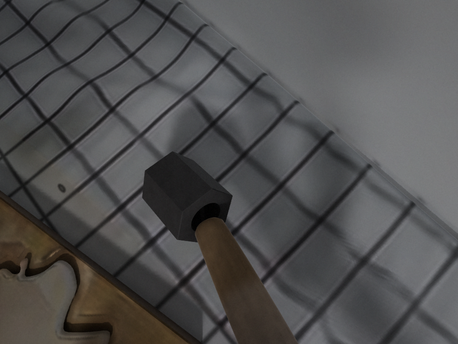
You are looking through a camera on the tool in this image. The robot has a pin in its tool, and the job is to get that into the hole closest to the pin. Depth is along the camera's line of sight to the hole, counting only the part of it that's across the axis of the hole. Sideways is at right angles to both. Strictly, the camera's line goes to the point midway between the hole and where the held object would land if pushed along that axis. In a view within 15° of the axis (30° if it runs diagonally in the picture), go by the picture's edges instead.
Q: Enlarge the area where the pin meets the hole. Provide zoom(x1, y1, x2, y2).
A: zoom(170, 184, 330, 344)
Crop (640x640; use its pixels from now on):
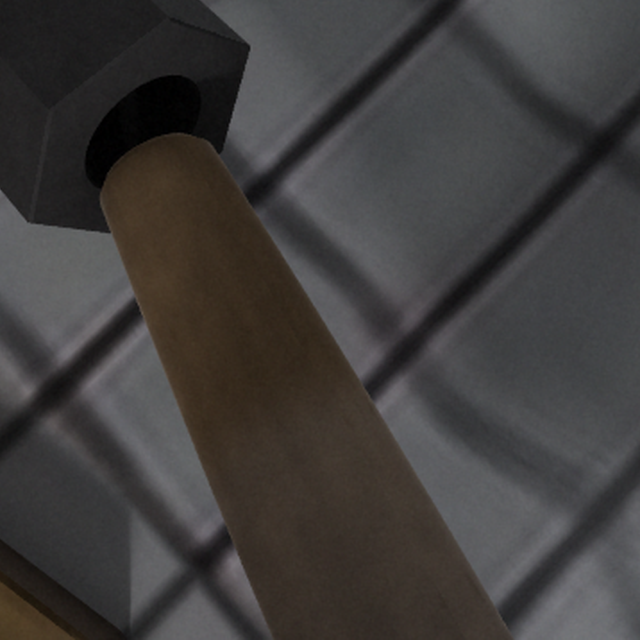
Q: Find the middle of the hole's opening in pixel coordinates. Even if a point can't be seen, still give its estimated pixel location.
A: [144, 133]
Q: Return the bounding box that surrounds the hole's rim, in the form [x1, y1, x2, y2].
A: [84, 75, 200, 191]
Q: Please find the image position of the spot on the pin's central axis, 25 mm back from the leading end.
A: [222, 306]
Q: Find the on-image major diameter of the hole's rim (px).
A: 144
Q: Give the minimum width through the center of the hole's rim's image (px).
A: 78
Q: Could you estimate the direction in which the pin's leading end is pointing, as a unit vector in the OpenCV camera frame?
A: [-0.43, -0.70, 0.57]
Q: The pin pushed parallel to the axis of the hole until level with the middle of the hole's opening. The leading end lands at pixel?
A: [134, 144]
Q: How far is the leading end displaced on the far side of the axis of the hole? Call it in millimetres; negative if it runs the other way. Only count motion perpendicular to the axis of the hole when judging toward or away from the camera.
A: 0.2
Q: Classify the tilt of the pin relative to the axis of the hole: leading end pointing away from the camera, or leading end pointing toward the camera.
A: toward
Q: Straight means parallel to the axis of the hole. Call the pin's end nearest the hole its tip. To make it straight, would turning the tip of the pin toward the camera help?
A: No
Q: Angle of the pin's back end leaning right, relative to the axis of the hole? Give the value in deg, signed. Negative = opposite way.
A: -15
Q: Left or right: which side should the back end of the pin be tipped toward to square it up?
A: Right
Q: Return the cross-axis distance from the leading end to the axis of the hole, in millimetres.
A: 2.2
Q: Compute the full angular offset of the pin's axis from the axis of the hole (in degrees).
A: 15
